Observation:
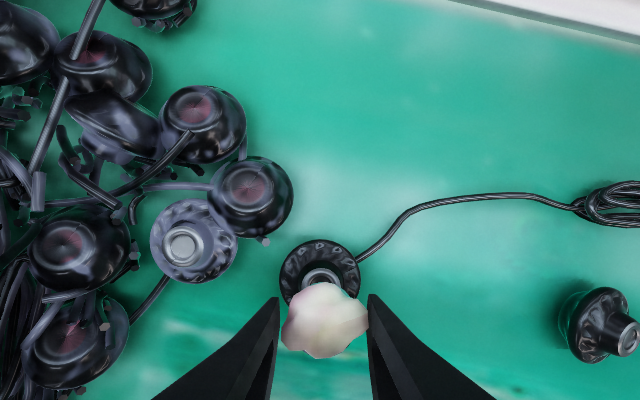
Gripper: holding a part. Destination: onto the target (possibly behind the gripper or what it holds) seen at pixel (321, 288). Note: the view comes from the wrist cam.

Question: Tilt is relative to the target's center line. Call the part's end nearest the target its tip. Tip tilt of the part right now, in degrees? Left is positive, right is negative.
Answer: -3°

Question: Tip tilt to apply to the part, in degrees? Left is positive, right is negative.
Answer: +3°

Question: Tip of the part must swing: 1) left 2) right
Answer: 1

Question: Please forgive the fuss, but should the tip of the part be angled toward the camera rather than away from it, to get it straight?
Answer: Yes

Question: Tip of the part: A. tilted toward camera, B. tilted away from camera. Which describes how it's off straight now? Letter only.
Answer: B

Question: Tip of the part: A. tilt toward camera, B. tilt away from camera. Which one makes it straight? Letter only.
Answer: A

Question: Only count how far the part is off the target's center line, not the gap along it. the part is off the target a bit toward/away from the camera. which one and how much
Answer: away, 4.0 mm

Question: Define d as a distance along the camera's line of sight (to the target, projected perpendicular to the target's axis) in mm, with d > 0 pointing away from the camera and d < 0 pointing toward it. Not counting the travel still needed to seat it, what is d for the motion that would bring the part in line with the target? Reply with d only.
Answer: -4.0

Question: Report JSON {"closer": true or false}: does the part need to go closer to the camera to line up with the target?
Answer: {"closer": true}
